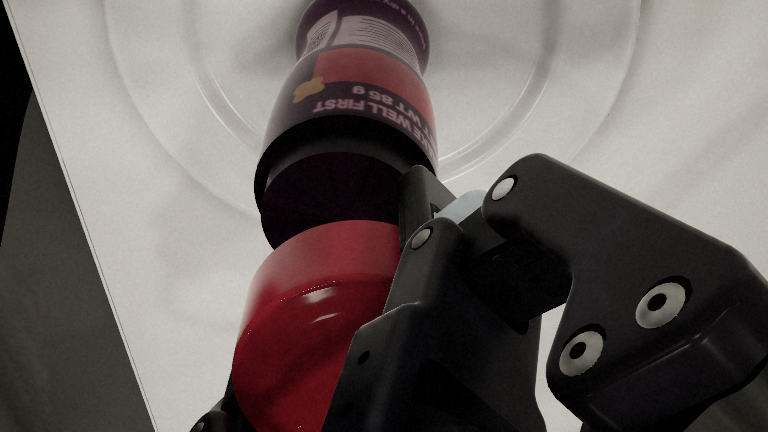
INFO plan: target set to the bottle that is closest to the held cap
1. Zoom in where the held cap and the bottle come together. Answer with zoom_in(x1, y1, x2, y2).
zoom_in(210, 52, 590, 432)
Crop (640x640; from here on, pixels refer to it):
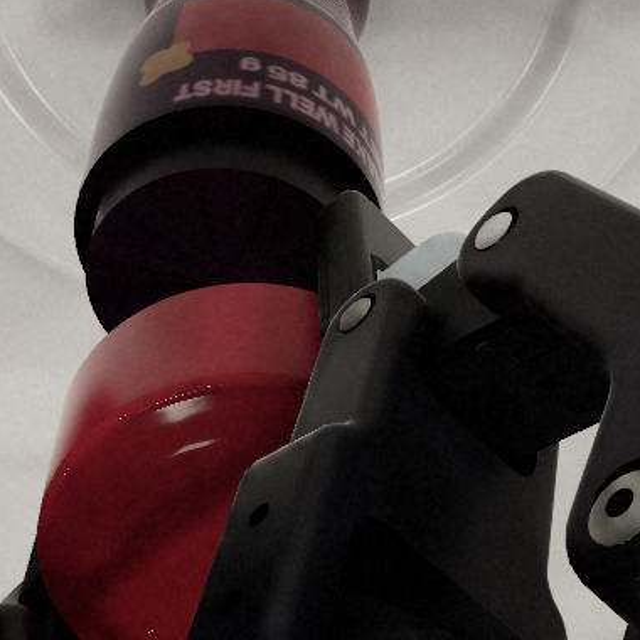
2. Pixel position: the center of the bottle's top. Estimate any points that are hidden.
(224, 286)
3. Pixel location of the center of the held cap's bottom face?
(248, 445)
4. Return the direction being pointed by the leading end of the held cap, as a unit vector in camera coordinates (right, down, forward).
[-0.04, -0.48, 0.87]
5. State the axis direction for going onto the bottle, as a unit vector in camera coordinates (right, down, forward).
[0.02, -0.60, 0.80]
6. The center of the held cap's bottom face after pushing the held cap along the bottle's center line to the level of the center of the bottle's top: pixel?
(259, 299)
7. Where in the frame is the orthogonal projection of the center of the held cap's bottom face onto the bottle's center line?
(208, 430)
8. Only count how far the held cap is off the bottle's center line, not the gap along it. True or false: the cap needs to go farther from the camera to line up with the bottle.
False
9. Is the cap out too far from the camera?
Yes
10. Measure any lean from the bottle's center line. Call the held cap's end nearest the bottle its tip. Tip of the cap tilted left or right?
Left
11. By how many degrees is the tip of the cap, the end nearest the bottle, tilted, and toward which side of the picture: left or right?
3.0° to the left
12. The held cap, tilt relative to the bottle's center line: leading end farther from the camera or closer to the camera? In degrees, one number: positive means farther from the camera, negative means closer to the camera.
8.6
